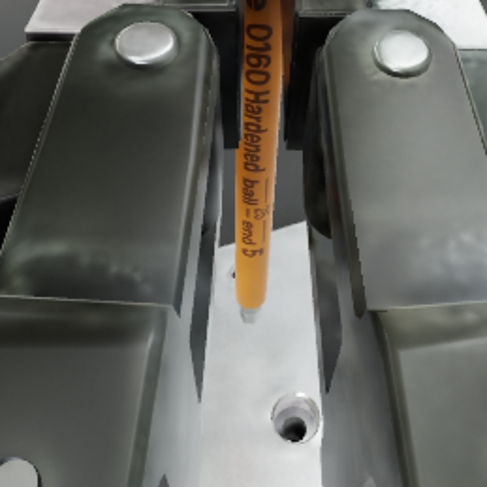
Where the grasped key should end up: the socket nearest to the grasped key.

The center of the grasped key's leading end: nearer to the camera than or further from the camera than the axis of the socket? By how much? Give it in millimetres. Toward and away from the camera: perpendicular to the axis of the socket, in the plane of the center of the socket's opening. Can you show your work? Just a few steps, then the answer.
Leading end at [250, 316], socket at [296, 417]
Gap along the axis ≈ 26.7 mm
Pushed straight in, it lands at [248, 371]
Its miss has a component of 41.8 px further from the camera
Scale that way ≈ 3.77 px/mm
Offset = 41.8 / 3.77 = 11.1 mm
So: Further, 11.1 mm
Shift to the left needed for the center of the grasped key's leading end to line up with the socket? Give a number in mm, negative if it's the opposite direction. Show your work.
Leading end at [250, 316], socket at [296, 417]
Gap along the axis ≈ 26.7 mm
Pushed straight in, it lands at [248, 371]
Its miss has a component of 51.4 px to the left
Scale that way ≈ 3.73 px/mm
Offset = 51.4 / 3.73 = 13.8 mm
So: -13.8
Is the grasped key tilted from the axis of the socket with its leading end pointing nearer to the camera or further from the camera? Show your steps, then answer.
Leading end at [250, 316]
50 mm back along its center line: [254, 198]
If it were straight, that would be at [255, 181]
The difference has a component of 16.7 px nearer to the camera
At about 3.76 px/mm, that's 16.7 / 3.76 = 4.4 mm
Its top leans asin(4.4 / 50) = 5° that way, so its leading end points further from the camera
So: Further
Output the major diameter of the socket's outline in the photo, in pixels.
48 px
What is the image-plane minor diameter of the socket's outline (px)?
45 px
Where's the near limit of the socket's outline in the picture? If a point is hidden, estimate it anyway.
[294, 441]
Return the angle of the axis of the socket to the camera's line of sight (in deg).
25°
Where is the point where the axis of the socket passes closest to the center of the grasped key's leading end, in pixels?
[303, 364]
